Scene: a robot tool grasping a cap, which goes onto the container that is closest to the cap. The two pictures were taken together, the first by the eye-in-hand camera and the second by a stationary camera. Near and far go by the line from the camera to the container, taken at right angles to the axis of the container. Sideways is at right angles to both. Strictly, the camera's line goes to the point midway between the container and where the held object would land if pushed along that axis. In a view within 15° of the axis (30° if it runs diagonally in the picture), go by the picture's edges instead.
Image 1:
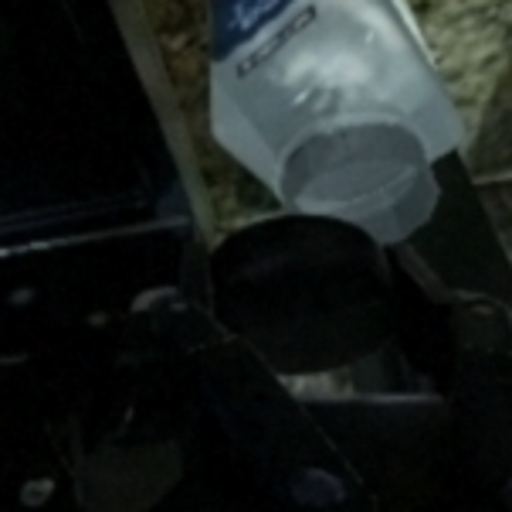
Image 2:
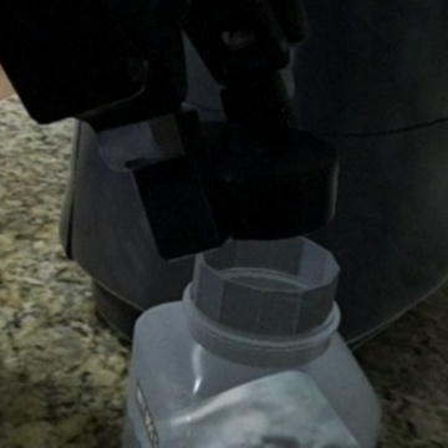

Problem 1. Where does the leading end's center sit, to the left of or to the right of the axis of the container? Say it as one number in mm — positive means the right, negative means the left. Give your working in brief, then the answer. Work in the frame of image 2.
Leading end at [243, 205], container at [268, 257]
Gap along the axis ≈ 27.5 mm
Pushed straight on, it lands at [231, 285]
Its miss has a component of 32.3 px to the left
Scale that way ≈ 3.04 px/mm
Offset = 32.3 / 3.04 = 10.6 mm
=> -10.6
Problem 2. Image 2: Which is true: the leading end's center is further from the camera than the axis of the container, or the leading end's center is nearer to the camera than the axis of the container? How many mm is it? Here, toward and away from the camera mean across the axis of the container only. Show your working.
Image 2: leading end at [243, 205], container at [268, 257]
Image 1: leading end at [292, 276], container at [360, 210]
Let g be the gap along the axis, d the offset away from image 2's camera, and s the offset to the right in image 2
s ≈ -10.6 mm
In image 2 it looks 14.5 mm out along the axis: 0.91 g + 0.42 d + 0.01 s = 14.5
In image 1 it looks -24.1 mm across the axis (right is positive): 1.0 d - 0.02 s = -24.1
Solving: g = 27.3 mm, d = -24.3 mm
=> nearer, 24.3 mm
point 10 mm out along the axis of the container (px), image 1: [366, 233]
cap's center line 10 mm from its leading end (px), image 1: [296, 303]
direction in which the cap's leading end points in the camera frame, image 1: [0.05, -0.74, 0.68]
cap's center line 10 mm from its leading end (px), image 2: [245, 174]
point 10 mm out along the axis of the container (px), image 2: [273, 230]
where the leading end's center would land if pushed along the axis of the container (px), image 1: [281, 209]
